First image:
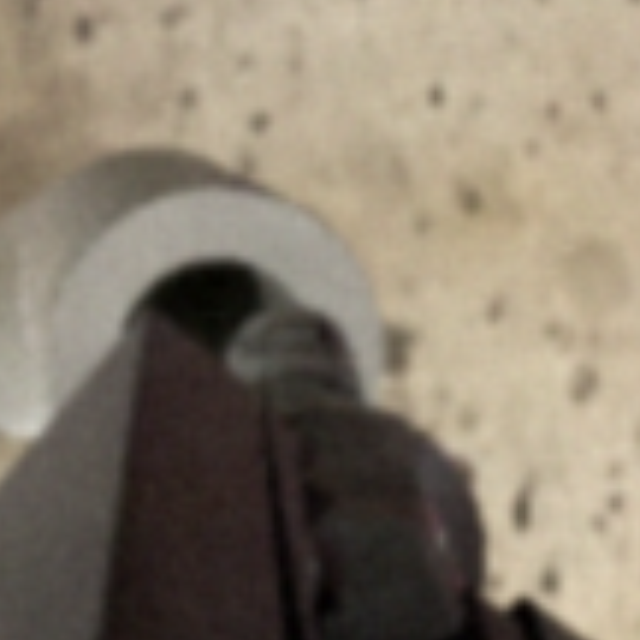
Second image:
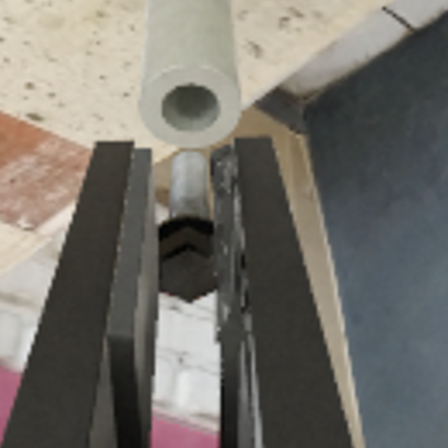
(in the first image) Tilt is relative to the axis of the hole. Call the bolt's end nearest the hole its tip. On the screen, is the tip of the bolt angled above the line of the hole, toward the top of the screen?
Yes
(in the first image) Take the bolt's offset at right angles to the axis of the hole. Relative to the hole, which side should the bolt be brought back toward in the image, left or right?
Left
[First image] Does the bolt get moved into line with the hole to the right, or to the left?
left
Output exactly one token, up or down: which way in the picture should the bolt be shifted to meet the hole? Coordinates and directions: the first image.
down
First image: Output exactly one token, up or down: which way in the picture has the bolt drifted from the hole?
up
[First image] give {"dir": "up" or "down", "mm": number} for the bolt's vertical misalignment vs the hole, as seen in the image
{"dir": "up", "mm": 2}
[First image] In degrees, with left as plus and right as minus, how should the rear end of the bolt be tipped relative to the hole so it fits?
-6°
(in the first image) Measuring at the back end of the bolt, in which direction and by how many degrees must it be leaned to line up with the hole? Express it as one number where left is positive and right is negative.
-6°
